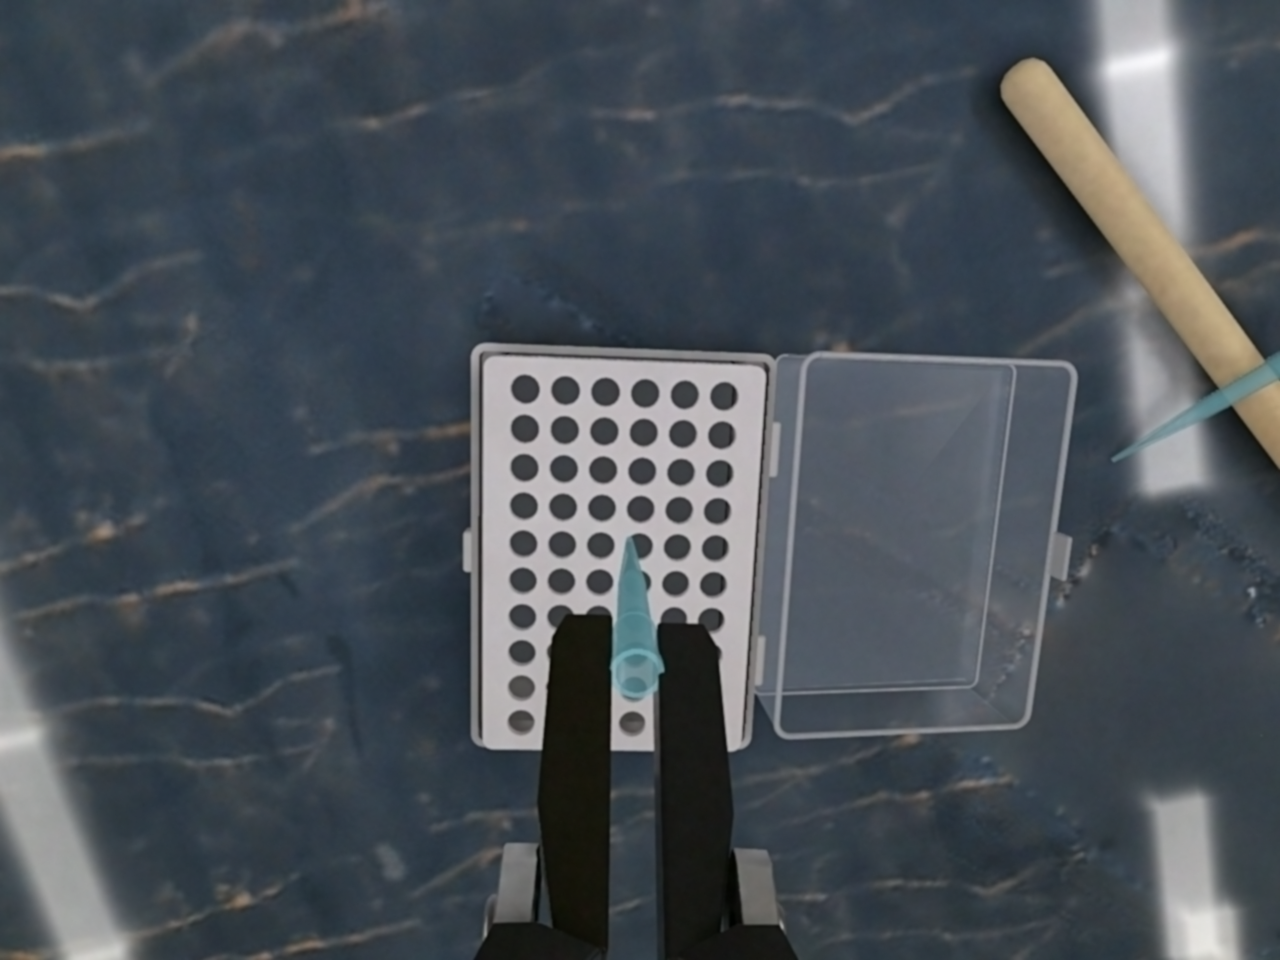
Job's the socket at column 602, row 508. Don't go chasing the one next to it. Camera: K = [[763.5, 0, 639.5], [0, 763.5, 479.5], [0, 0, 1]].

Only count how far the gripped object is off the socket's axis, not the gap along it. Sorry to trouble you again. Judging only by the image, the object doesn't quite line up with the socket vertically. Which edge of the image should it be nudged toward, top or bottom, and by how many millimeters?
Top, 6 mm
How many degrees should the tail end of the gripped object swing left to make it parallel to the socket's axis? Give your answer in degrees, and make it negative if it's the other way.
-1
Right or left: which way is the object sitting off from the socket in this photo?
right
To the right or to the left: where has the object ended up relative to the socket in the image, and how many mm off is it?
To the right, 7 mm
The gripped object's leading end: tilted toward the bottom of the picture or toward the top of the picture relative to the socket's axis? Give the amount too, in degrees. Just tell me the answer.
Up, 5°
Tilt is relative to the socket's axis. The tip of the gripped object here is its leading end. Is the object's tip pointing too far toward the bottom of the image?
No
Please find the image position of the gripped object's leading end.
[629, 539]
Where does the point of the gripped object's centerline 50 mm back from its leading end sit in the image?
[634, 623]
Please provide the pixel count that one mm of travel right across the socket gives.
3.7
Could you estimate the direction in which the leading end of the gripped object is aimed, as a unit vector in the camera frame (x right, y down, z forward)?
[-0.03, -0.25, 0.97]
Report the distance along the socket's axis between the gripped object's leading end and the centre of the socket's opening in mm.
Unclear when looking along the axis: roughly 3 to 25 mm. A look from the side would help.
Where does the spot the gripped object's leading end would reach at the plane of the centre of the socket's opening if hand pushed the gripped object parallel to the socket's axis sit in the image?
[627, 528]
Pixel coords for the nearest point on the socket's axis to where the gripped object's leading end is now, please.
[602, 518]
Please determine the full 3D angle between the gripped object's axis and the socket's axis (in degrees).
5°
